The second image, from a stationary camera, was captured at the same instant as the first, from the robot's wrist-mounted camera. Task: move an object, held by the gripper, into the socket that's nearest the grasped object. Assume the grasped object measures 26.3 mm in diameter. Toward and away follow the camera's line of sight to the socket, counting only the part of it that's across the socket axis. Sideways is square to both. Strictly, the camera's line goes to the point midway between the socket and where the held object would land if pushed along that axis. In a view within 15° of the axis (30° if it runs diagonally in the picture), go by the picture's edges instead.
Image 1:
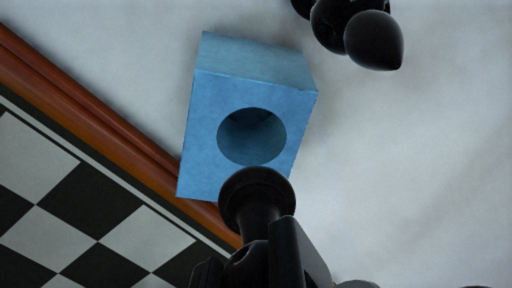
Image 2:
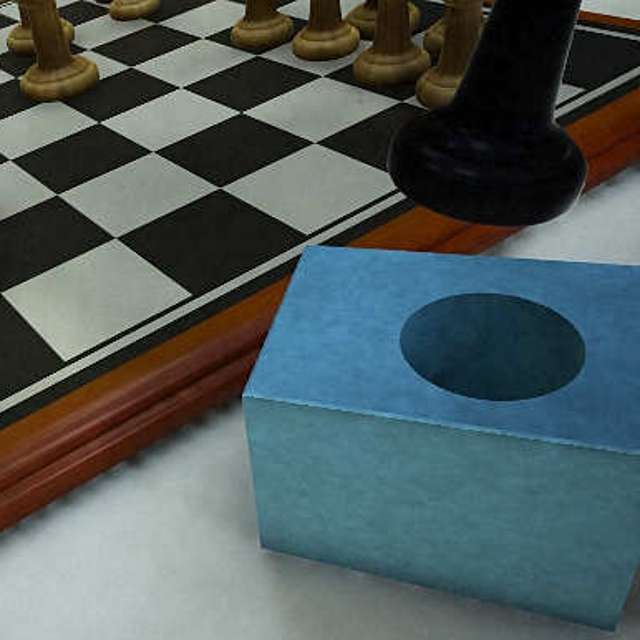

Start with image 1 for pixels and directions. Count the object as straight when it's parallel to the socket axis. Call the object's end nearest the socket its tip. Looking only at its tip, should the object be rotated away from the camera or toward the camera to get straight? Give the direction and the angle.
Toward the camera, 11°
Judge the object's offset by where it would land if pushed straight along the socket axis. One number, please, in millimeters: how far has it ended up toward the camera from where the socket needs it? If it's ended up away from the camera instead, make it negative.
-4.4 mm
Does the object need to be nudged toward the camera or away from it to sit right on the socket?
Toward it
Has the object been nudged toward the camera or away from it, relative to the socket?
Away from it
